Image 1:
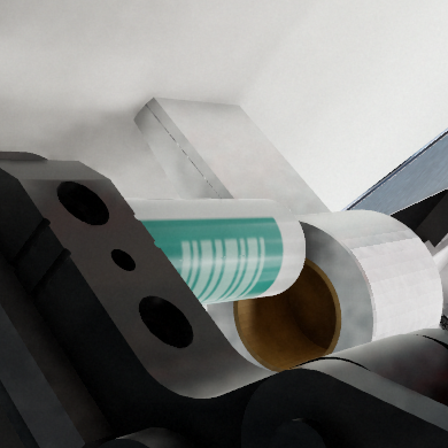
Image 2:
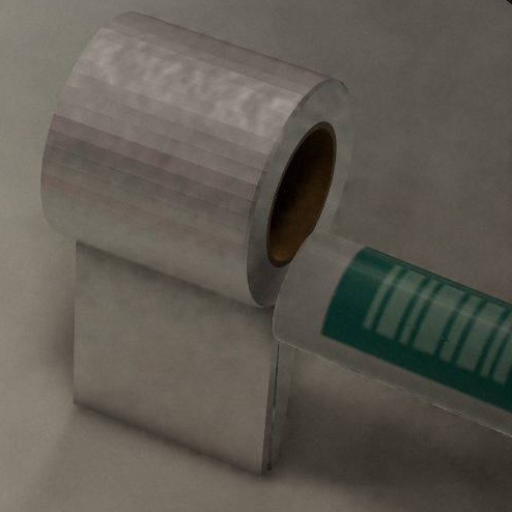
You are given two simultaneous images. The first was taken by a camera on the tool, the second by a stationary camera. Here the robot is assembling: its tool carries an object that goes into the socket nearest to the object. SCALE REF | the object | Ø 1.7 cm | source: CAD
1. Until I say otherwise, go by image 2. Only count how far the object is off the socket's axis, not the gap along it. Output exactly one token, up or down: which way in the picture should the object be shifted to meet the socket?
up

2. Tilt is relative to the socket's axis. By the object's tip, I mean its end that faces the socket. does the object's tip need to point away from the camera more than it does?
yes

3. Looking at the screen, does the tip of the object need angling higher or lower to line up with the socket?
Lower

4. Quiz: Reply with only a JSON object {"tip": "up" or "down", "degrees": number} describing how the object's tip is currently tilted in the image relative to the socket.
{"tip": "up", "degrees": 2.1}
